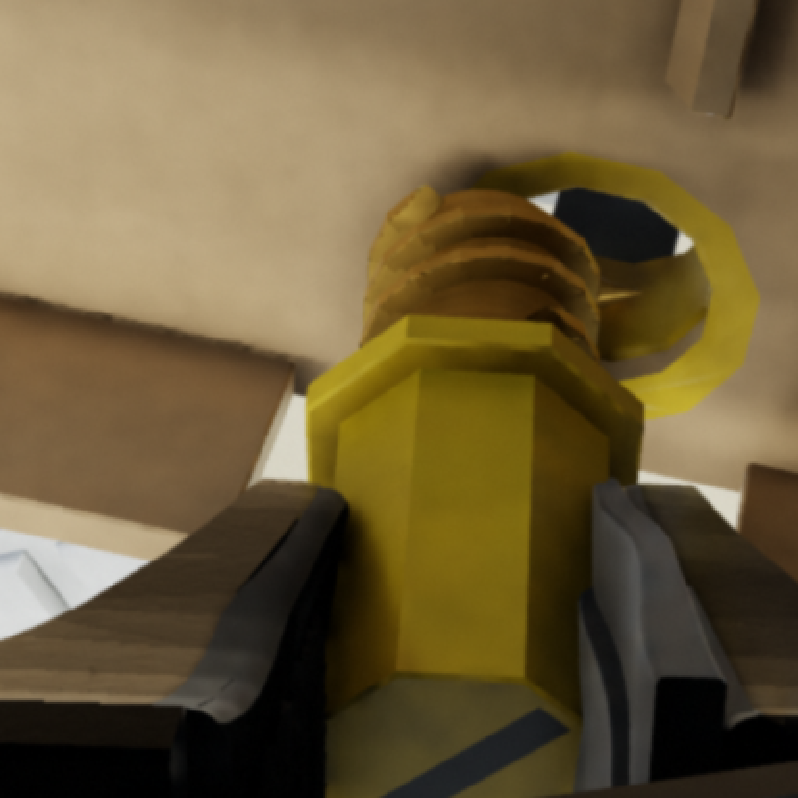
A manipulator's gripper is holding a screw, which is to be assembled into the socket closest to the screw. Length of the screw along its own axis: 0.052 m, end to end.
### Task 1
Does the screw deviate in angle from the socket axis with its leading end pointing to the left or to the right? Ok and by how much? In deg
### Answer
left, 9.1 deg
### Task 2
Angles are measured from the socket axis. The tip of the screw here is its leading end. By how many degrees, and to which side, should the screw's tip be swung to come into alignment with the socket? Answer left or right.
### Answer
9.1 degrees, right
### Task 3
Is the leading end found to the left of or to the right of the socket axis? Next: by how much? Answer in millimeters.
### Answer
left, 9.0 mm
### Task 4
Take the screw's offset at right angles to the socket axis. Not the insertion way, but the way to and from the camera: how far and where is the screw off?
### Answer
3.4 mm too close to the camera
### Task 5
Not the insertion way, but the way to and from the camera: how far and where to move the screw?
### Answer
3.4 mm farther from the camera
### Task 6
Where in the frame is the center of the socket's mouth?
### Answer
[591, 296]
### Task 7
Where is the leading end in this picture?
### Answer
[485, 258]
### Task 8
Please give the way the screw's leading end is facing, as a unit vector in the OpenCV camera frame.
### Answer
[-0.02, -0.74, 0.67]
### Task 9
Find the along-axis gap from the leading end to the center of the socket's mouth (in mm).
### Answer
3.7 mm
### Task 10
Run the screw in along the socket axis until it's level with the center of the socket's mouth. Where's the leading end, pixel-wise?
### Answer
[493, 231]
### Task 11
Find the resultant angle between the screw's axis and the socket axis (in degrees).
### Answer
9.1 deg
